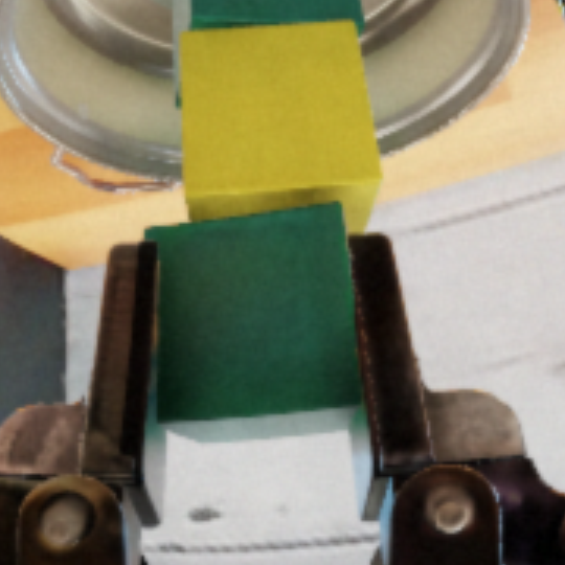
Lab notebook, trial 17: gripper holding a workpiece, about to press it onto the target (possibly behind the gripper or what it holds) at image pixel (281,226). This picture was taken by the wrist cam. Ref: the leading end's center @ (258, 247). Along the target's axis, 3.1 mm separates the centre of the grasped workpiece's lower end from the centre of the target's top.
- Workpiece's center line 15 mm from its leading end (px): (265, 338)
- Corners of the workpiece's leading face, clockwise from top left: (141, 225), (341, 198), (358, 262), (194, 284)
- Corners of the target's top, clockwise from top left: (182, 195), (385, 180), (361, 248), (196, 261)
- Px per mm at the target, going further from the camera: 2.2
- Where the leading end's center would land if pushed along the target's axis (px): (257, 229)

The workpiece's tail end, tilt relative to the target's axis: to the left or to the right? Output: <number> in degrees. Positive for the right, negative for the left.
-0.3

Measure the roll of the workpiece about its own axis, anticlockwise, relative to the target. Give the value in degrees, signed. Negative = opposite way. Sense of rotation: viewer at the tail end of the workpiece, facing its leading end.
11.4

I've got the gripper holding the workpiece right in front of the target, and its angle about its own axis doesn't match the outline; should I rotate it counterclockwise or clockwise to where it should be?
Rotate it 11.4° clockwise.

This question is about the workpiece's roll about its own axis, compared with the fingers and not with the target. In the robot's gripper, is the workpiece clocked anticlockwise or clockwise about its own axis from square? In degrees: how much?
10.6° anticlockwise

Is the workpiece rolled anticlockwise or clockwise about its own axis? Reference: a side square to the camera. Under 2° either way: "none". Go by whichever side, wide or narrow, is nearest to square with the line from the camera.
Anticlockwise

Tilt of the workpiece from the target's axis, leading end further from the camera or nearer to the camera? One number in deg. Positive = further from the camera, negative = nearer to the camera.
0.8
